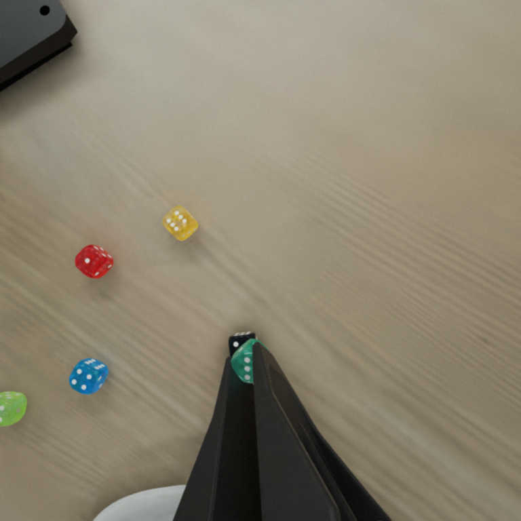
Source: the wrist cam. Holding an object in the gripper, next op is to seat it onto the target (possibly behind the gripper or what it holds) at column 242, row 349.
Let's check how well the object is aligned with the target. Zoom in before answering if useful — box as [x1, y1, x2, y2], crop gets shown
[190, 300, 290, 400]
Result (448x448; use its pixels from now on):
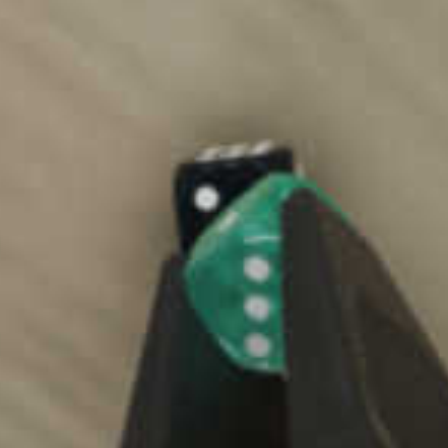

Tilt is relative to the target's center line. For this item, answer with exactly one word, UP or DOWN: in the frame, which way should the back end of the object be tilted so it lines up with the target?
UP

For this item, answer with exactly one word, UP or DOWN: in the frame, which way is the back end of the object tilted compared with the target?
DOWN

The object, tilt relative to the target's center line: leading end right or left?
Right

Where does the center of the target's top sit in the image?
(235, 221)

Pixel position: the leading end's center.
(291, 237)

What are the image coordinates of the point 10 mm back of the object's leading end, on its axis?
(268, 286)

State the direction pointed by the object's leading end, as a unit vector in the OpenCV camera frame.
[0.22, -0.24, 0.95]

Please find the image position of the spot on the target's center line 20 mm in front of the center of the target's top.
(211, 257)

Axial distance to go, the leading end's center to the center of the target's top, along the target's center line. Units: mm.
Hard to tell when looking along the axis: roughly 8 to 27 mm. A side view would settle it.

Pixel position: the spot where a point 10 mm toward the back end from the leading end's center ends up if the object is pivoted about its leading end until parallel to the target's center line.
(283, 256)

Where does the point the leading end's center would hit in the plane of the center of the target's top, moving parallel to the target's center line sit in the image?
(299, 218)
